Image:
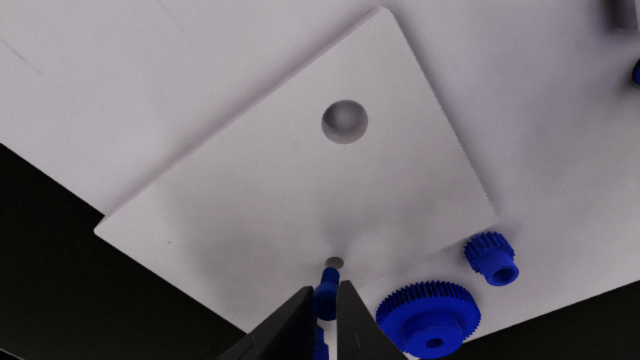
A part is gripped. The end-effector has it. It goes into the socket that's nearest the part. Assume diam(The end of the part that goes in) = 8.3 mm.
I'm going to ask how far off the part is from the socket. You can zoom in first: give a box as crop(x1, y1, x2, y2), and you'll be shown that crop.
crop(250, 230, 380, 360)
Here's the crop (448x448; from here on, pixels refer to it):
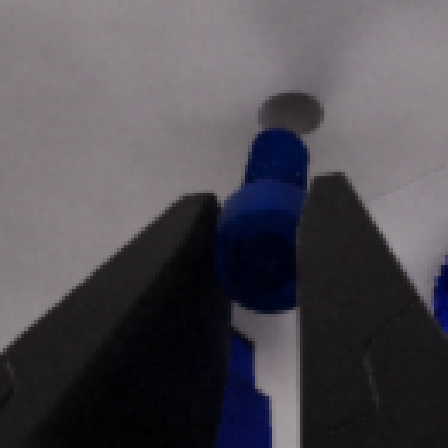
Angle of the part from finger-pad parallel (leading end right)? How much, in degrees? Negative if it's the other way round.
-3
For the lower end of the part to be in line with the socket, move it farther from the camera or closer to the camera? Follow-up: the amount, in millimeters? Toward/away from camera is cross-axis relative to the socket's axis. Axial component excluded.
0 mm
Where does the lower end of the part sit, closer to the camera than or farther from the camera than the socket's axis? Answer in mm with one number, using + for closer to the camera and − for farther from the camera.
0
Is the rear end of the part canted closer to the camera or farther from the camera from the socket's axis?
Closer
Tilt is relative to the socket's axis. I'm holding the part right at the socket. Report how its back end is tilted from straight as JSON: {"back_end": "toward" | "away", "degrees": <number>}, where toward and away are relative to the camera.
{"back_end": "toward", "degrees": 26}
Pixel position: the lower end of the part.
[279, 155]
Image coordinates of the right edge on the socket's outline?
[323, 114]
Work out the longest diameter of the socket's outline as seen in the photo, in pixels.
64 px
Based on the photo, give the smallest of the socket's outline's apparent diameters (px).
44 px
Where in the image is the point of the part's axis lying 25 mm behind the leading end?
[267, 248]
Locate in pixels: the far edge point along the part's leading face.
[280, 184]
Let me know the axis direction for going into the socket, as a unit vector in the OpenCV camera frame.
[-0.02, -0.55, 0.84]
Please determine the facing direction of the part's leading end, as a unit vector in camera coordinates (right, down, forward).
[0.09, -0.13, 0.99]
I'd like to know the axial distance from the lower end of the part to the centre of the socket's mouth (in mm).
7 mm
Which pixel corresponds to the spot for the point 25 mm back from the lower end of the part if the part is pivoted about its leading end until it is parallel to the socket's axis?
[290, 324]
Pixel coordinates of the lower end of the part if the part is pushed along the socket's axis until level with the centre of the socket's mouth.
[276, 118]
